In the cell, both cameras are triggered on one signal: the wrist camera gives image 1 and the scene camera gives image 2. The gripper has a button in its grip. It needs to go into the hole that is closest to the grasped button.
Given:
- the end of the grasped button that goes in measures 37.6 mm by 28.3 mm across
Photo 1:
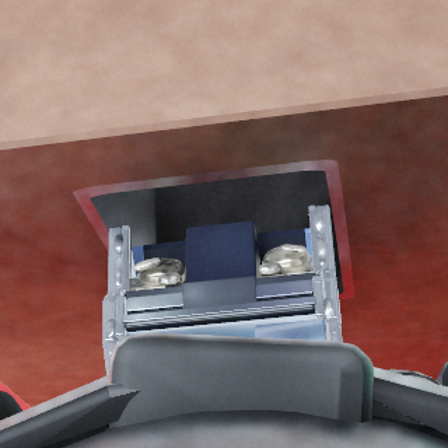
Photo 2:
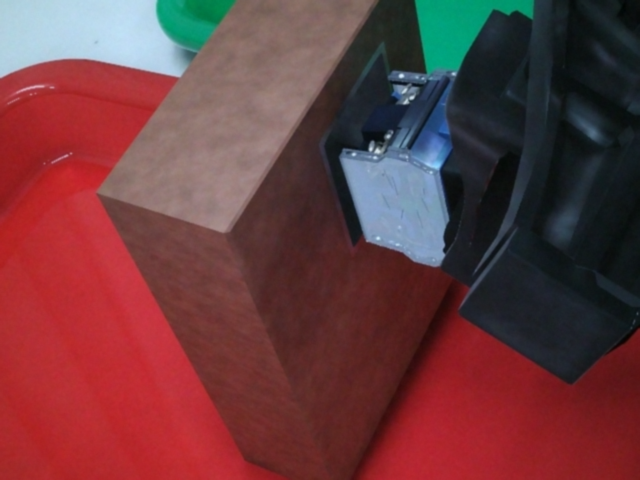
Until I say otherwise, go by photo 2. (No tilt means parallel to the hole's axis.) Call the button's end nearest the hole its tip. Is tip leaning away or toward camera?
away
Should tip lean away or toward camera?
toward
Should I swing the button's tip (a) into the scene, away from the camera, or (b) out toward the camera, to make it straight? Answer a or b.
b
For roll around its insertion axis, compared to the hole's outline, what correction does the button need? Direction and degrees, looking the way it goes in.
Counterclockwise 2°
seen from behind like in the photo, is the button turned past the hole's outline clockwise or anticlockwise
clockwise
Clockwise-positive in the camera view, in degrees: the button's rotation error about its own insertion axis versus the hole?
2°
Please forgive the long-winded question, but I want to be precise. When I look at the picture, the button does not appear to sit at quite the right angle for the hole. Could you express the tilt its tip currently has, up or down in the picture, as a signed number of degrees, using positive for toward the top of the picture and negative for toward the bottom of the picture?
-3°
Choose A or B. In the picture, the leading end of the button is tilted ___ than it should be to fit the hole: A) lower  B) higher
A
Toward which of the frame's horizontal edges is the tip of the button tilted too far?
Toward the bottom edge
